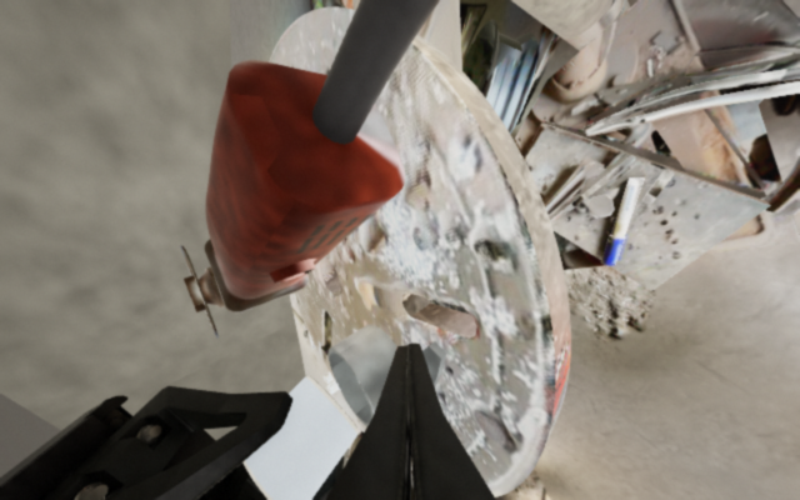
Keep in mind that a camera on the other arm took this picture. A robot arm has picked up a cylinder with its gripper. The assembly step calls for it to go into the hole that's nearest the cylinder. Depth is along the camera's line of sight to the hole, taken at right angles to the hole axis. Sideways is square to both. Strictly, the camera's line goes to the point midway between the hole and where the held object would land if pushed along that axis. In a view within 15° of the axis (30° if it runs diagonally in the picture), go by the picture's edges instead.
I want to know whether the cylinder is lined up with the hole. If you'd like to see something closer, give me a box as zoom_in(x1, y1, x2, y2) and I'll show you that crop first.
zoom_in(180, 300, 380, 500)
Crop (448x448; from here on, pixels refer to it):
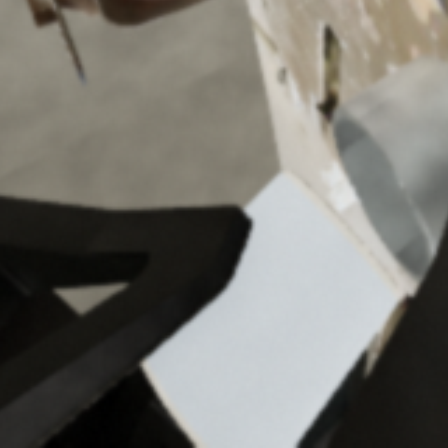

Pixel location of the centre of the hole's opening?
[378, 194]

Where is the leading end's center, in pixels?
[342, 229]

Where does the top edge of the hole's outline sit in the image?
[337, 120]

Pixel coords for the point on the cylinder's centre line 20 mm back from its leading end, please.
[258, 328]

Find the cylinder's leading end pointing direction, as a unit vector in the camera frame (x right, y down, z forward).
[0.60, -0.53, 0.59]

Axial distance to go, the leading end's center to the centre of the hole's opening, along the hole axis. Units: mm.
8.1 mm

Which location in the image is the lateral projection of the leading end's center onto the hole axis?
[343, 221]

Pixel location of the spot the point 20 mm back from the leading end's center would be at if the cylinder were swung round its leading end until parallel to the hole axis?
[243, 305]

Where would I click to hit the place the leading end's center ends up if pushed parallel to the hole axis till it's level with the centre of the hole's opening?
[376, 202]

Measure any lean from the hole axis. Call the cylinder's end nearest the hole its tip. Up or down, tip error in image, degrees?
Up 14°

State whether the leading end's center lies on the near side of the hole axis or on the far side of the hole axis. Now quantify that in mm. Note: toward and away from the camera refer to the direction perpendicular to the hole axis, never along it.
Can't tell exactly from this view: somewhere between 2.0 mm to the near side and 8.0 mm to the far side. A closer look or another angle would help.

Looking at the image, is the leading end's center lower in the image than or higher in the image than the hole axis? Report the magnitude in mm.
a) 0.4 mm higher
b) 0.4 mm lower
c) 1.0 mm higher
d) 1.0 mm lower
d

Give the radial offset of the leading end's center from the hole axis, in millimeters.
4.8
